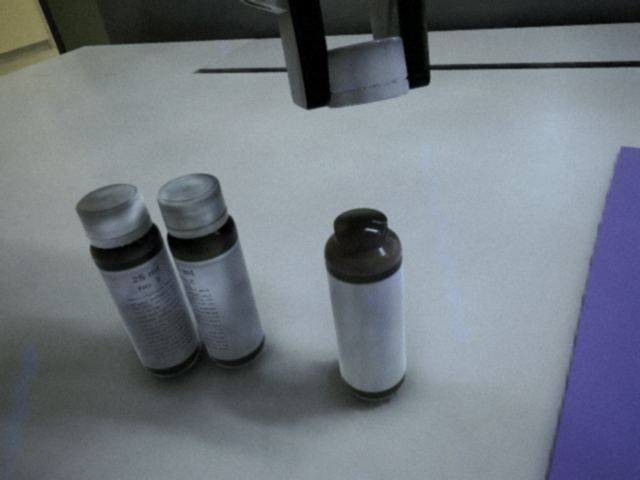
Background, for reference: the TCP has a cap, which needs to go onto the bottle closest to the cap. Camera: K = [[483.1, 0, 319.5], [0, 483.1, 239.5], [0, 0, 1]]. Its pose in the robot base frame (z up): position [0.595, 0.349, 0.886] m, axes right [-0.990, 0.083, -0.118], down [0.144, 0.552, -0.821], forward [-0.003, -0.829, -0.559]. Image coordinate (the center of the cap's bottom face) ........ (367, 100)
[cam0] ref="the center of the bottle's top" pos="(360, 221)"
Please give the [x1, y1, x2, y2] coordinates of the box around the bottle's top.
[333, 207, 387, 237]
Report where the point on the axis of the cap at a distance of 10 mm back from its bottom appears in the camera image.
(361, 59)
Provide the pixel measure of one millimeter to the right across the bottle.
3.4
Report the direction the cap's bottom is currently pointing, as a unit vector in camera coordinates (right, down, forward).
[0.18, 0.93, 0.32]
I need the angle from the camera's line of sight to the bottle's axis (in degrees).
58°
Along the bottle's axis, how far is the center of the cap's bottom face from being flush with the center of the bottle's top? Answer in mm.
36 mm
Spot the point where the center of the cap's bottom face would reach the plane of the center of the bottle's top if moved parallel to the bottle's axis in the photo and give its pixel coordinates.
(375, 219)
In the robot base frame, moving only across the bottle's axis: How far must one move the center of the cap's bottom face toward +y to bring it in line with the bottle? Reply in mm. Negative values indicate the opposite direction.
0
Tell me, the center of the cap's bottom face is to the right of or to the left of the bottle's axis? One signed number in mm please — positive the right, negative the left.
5
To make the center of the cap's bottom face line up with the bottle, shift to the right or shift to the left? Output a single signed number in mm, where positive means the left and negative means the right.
5
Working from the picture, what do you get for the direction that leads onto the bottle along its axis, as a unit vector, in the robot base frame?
[0.00, 0.00, -1.00]
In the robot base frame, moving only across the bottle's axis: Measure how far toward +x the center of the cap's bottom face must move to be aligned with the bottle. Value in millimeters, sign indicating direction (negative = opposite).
5
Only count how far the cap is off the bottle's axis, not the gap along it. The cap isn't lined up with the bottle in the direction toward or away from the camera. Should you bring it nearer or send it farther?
Nearer
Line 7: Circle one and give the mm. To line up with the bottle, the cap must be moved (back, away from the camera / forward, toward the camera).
Forward, toward the camera, 1 mm
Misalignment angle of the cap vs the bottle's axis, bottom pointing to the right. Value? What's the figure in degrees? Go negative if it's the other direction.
5
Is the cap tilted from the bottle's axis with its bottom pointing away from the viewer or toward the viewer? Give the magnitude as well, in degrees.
Toward, 15°
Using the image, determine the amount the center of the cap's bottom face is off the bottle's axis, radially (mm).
5 mm
